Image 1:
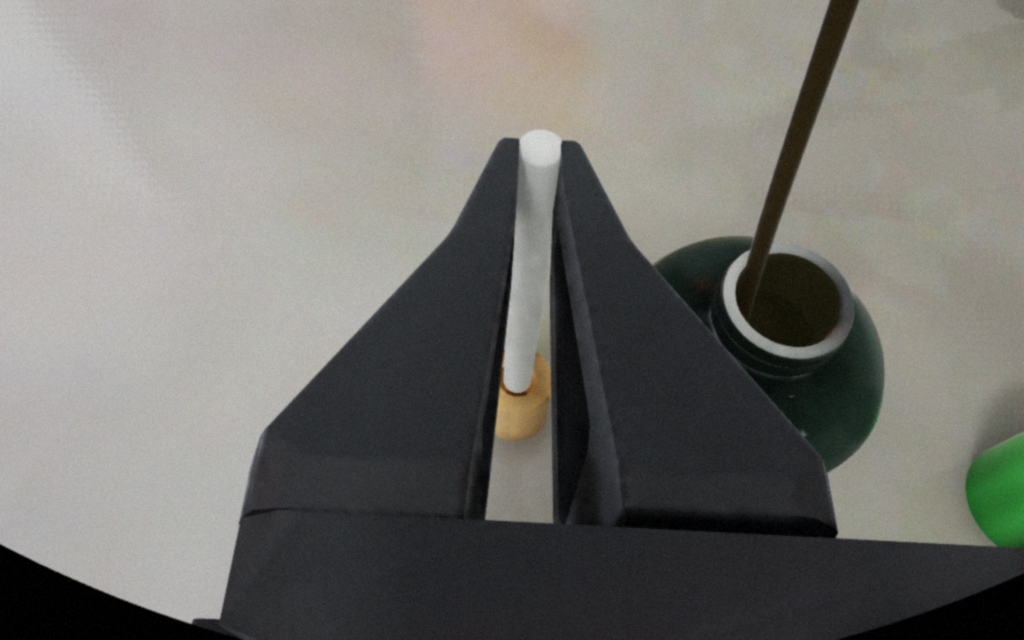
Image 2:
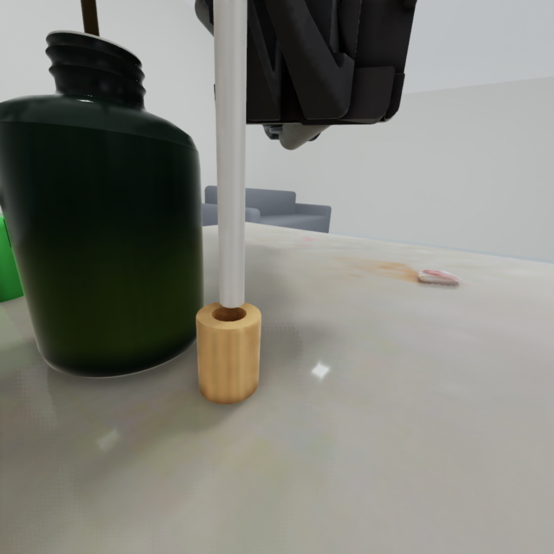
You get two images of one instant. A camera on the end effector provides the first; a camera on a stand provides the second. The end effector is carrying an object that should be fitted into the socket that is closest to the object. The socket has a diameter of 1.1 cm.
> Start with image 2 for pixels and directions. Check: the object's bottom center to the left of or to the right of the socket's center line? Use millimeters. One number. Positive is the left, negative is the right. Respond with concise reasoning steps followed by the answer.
Bottom at (231, 303), socket at (229, 313)
Gap along the axis ≈ 2.7 mm
Pushed straight in, it lands at (231, 311)
Its miss has a component of 2.6 px to the right
Scale that way ≈ 3.1 px/mm
Offset = 2.6 / 3.1 = 0.8 mm
Answer: -0.8

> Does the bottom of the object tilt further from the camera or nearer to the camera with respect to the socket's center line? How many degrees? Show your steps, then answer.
Bottom at (231, 303)
50 mm back along its center line: (231, 132)
If it were straight, that would be at (232, 132)
The difference has a component of 0.2 px further from the camera
At about 0.75 px/mm, that's 0.2 / 0.75 = 0.3 mm
Its rear end leans asin(0.3 / 50) = 0° that way
Answer: 0°

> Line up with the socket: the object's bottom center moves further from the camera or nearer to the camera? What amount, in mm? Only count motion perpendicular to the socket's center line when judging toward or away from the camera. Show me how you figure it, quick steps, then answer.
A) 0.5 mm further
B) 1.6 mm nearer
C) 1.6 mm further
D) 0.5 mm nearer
Image 2: bottom at (231, 303), socket at (229, 313)
Image 1: bottom at (517, 380), socket at (517, 378)
Let g be the gap along the axis, d the offset away from image 2's camera, and s the offset to the right in image 2
s ≈ 0.8 mm
In image 2 it looks 3.1 mm out along the axis: 0.9 g + 0.44 d = 3.1
In image 1 it looks -0.7 mm out along the axis: 0.37 g - 0.83 d - 0.41 s = -0.7
Solving: g = 2.6 mm, d = 1.6 mm
Answer: B

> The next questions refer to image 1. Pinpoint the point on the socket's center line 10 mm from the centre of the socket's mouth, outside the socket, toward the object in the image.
(518, 365)

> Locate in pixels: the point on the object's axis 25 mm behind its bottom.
(520, 344)

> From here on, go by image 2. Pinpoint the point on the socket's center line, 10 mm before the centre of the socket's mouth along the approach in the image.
(229, 284)

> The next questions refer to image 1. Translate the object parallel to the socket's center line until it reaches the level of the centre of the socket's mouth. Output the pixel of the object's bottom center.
(516, 384)

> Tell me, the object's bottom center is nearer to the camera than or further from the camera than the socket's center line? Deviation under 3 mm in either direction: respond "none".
none

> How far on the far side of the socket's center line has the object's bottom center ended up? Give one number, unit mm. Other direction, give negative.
-1.8
